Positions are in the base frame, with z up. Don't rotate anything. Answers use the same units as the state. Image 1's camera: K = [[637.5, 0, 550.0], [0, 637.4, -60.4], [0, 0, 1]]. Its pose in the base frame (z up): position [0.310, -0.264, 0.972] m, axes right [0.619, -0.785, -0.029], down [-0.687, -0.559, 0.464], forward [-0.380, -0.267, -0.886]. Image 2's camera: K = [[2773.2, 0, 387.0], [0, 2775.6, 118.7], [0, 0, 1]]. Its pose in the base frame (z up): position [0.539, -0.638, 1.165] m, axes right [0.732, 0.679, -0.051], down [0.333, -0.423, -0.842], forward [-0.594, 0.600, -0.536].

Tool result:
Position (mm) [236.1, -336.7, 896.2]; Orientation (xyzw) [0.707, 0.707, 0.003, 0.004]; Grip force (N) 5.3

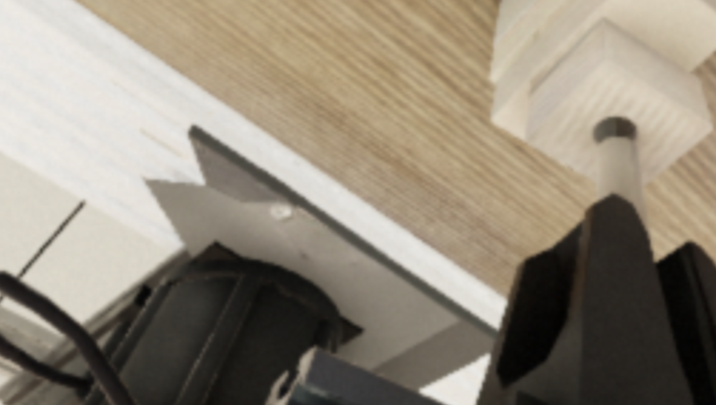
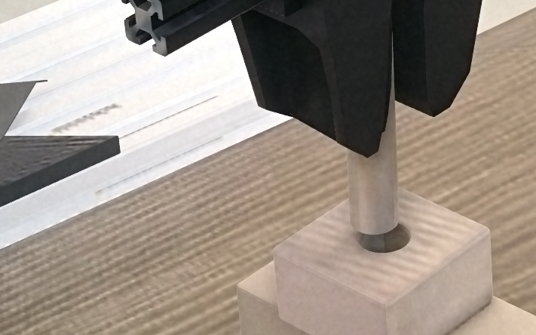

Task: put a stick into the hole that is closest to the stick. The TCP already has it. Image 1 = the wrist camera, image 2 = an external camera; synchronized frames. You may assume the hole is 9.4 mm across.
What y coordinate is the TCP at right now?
-336.7
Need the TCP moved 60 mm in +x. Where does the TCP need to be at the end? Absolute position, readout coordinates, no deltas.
[296.1, -336.7, 896.2]
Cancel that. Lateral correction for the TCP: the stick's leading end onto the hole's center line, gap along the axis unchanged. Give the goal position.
[237.3, -335.6, 896.2]
